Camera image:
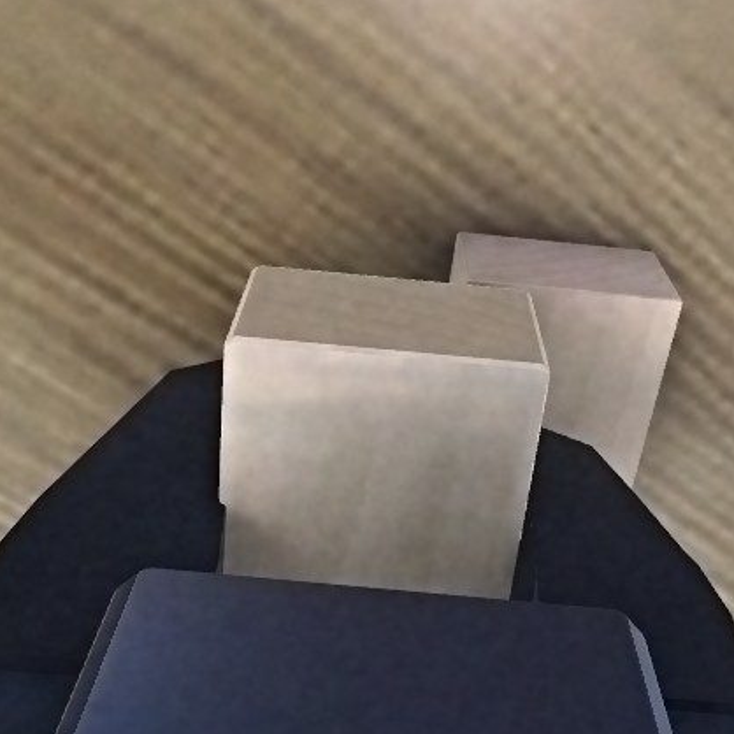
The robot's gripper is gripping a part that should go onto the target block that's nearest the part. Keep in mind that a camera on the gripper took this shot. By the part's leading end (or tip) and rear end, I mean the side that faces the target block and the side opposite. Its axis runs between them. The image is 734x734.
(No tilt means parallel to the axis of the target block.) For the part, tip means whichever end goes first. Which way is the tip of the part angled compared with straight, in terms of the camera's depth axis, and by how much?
Away from the camera, 2°

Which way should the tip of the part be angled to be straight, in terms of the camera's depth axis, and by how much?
Toward the camera, 2°

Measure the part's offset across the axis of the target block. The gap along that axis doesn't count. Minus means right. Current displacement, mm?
21.8 mm

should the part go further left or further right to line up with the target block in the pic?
further right

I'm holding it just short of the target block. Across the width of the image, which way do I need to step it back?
To the right.

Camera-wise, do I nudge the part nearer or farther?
farther

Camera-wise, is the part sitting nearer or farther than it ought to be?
nearer

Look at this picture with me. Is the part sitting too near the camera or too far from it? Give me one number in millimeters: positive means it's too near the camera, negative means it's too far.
+16.6 mm
